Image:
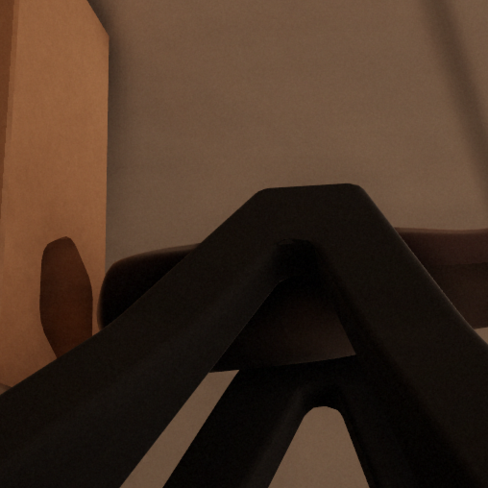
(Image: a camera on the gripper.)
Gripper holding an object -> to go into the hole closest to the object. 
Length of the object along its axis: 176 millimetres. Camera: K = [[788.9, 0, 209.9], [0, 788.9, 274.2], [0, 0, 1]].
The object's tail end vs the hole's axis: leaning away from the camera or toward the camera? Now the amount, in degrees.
away, 0.7°
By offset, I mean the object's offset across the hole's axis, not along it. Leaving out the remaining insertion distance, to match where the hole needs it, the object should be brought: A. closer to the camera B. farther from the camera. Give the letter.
B
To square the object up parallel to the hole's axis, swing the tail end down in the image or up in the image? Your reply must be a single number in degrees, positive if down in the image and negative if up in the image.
1.2
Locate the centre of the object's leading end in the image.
(103, 319)
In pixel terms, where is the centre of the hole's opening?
(68, 302)
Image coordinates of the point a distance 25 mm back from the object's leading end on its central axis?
(275, 300)
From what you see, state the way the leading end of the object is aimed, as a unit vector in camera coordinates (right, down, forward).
[-0.97, 0.12, 0.20]
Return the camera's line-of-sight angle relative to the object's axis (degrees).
70.4°
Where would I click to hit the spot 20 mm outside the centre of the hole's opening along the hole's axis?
(197, 290)
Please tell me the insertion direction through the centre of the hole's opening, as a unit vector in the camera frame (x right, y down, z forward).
[-0.97, 0.10, 0.21]
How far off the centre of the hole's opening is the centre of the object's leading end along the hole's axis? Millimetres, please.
6.7 mm
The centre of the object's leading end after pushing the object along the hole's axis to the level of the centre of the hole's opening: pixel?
(60, 323)
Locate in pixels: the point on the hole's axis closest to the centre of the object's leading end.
(110, 298)
